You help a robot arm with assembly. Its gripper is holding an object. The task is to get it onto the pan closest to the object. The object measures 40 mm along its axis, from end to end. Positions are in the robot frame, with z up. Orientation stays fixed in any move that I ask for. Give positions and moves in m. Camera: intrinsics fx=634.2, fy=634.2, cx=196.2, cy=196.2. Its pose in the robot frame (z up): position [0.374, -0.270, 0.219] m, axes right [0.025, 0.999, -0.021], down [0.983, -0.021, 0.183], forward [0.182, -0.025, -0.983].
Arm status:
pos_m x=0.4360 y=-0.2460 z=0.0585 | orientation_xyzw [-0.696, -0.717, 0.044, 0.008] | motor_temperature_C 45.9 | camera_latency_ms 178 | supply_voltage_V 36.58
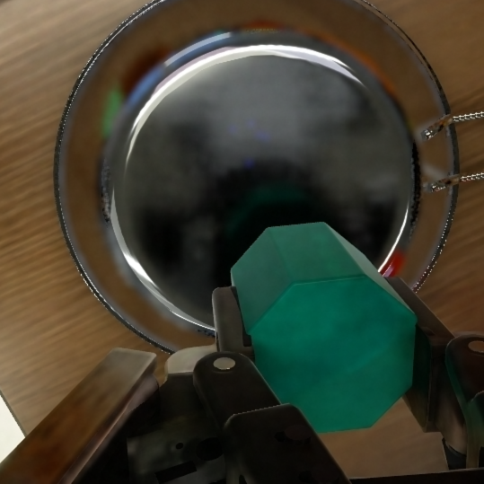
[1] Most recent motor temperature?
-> 45.9 C
